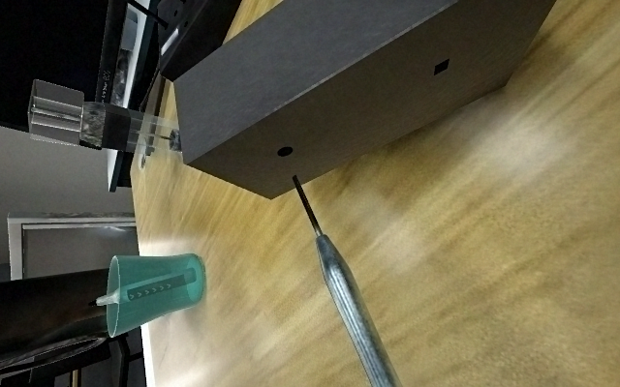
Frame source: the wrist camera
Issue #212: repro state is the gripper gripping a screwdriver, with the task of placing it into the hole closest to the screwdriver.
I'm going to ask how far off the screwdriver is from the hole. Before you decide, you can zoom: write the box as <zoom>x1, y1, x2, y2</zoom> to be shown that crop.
<zoom>210, 110, 370, 270</zoom>
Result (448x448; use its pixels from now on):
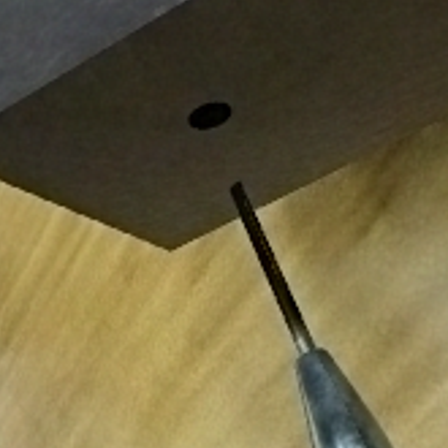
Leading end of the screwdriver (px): [234, 185]
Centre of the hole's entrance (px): [210, 116]
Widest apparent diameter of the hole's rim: 44 px
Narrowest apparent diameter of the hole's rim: 25 px
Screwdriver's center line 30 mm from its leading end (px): [330, 401]
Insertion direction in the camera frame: [-0.31, -0.88, 0.37]
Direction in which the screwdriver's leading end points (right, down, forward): [-0.36, -0.76, 0.55]
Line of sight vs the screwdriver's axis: 51°
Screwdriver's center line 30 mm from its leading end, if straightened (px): [313, 421]
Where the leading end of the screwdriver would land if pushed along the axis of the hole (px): [210, 113]
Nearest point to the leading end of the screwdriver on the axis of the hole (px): [233, 187]
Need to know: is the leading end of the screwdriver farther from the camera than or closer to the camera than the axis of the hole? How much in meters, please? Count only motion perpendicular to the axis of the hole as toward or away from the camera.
Closer, 0.0005 m
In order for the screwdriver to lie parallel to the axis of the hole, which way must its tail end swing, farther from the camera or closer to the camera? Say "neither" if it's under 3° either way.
Farther
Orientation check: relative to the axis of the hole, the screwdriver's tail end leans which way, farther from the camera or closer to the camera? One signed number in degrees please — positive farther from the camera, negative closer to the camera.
-12
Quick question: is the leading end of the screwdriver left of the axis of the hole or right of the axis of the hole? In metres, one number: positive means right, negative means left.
0.0002
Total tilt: 13°
